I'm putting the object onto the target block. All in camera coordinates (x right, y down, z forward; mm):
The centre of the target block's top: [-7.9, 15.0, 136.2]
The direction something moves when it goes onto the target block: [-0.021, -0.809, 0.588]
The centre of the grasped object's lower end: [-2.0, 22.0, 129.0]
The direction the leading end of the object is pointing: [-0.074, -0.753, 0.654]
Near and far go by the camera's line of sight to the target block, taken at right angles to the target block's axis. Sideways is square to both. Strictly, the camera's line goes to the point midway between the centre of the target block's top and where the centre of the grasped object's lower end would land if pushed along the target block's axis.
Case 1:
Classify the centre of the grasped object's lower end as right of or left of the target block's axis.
Right
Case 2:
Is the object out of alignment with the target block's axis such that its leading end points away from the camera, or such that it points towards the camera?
Away
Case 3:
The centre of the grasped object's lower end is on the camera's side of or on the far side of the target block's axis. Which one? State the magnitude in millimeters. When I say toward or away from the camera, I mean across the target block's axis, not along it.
2 mm to the camera's side
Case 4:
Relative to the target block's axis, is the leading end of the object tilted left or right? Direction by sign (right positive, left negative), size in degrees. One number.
-3
